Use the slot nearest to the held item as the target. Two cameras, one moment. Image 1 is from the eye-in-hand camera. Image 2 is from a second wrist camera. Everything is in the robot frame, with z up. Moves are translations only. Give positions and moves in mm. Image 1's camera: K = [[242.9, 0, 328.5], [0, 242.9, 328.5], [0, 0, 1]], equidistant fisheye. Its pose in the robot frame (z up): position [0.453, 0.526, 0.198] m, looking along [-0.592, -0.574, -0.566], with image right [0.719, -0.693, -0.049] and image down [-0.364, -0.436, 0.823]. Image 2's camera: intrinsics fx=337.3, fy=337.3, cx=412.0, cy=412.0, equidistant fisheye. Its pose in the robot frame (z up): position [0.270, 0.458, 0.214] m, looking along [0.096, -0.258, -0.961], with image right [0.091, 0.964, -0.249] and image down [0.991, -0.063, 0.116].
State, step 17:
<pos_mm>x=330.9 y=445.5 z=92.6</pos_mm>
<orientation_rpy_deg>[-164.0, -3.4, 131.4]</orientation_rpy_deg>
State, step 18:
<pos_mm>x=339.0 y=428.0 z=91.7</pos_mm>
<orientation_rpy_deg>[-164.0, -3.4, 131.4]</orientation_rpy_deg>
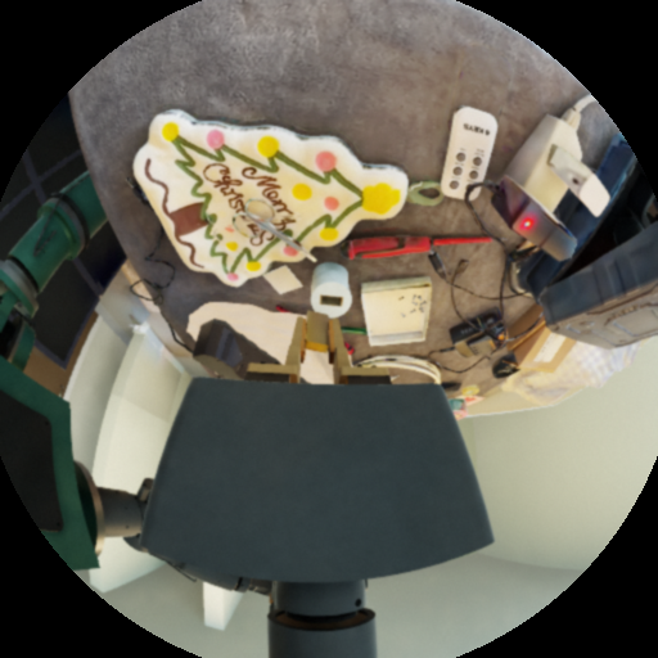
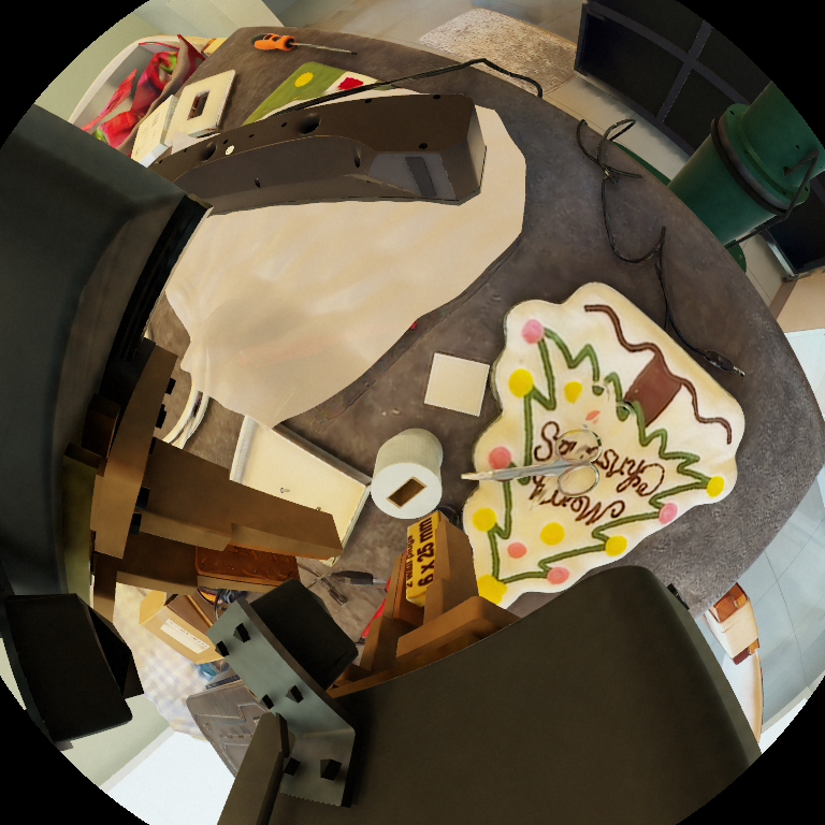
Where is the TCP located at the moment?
x=339.0 y=428.0 z=91.7
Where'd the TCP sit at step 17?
x=330.9 y=445.5 z=92.6
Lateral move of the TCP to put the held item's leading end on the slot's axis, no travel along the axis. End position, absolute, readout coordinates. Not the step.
x=345.9 y=416.2 z=91.9
